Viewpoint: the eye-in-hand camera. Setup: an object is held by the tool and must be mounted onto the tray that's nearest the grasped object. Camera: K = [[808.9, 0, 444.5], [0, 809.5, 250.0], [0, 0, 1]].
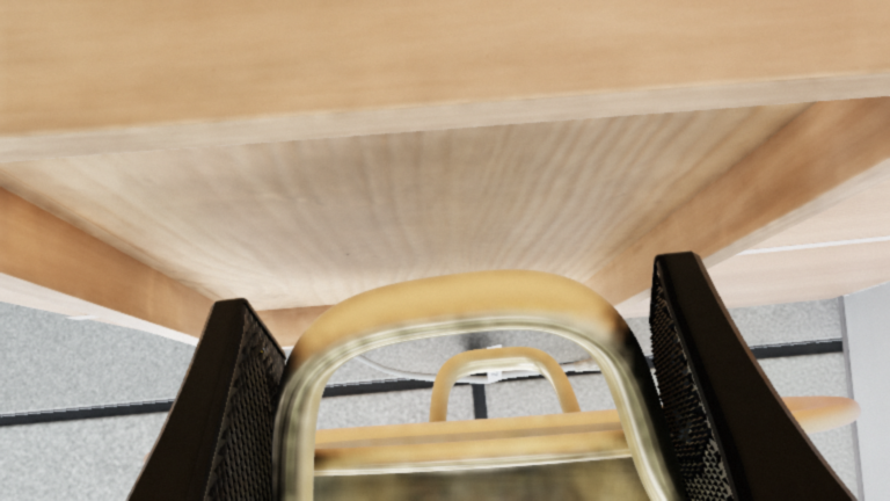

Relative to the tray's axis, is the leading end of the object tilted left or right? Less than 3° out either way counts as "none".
none
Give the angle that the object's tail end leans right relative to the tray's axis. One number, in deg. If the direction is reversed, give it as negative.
-1
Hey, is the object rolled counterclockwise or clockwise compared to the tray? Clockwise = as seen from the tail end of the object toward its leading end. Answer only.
Counterclockwise
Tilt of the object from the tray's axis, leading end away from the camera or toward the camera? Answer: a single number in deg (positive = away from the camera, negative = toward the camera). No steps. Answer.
-1
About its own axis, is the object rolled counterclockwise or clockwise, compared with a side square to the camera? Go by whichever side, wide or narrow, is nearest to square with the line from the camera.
Counterclockwise
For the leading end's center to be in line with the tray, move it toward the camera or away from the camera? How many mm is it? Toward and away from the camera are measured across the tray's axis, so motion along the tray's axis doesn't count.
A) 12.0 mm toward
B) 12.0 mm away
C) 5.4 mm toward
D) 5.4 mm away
C
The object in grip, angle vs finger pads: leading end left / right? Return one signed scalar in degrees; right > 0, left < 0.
1
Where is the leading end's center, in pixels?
[484, 327]
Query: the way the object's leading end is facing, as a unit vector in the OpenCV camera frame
[-0.08, -0.98, 0.18]
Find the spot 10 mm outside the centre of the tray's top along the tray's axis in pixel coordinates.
[415, 331]
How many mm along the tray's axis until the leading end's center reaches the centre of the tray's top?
10.0 mm
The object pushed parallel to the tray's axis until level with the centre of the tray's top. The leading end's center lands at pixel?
[480, 289]
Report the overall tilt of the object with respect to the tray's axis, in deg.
1°
